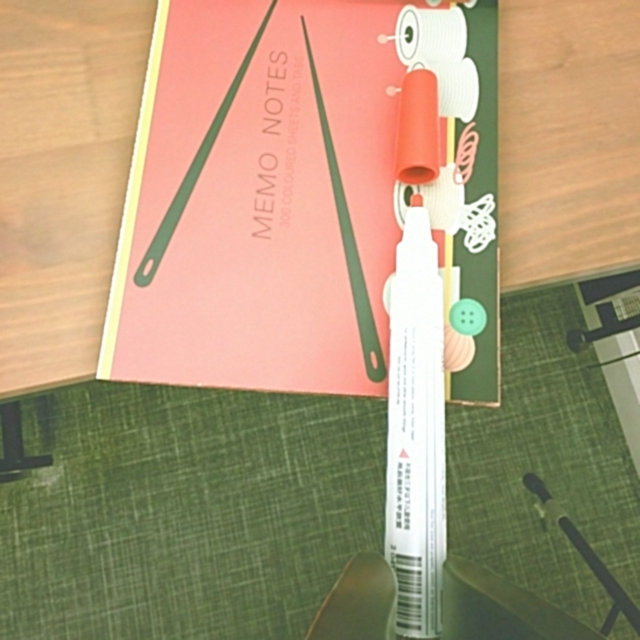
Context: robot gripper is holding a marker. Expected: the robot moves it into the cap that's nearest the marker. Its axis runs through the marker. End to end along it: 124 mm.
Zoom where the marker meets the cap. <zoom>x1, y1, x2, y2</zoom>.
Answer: <zoom>330, 110, 500, 280</zoom>
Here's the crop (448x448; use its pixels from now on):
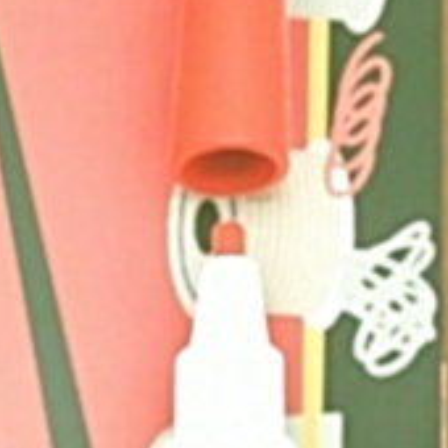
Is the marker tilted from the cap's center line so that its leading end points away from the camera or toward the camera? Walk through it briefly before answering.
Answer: Leading end at (230, 224)
20 mm back along its center line: (228, 377)
If it were straight, that would be at (225, 381)
The difference has a component of 3.3 px toward the camera
At about 2.69 px/mm, that's 3.3 / 2.69 = 1.2 mm
Its back end leans asin(1.2 / 20) = 3° that way, so its leading end points away from the camera
Final answer: away
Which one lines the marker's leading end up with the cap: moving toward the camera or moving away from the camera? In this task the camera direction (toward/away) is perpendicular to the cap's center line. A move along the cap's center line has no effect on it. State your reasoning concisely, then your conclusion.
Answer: Leading end at (230, 224), cap at (228, 171)
Gap along the axis ≈ 9.0 mm
Pushed straight in, it lands at (232, 156)
Its miss has a component of 14.6 px toward the camera
Scale that way ≈ 3.83 px/mm
Offset = 14.6 / 3.83 = 3.8 mm
Final answer: away
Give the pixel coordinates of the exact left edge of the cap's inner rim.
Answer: (179, 172)
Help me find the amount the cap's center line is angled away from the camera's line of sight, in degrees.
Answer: 63
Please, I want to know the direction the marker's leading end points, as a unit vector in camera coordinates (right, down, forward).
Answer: [0.06, -0.97, 0.24]
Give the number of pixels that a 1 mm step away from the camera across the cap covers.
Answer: 3.7
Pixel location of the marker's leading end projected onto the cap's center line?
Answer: (226, 237)
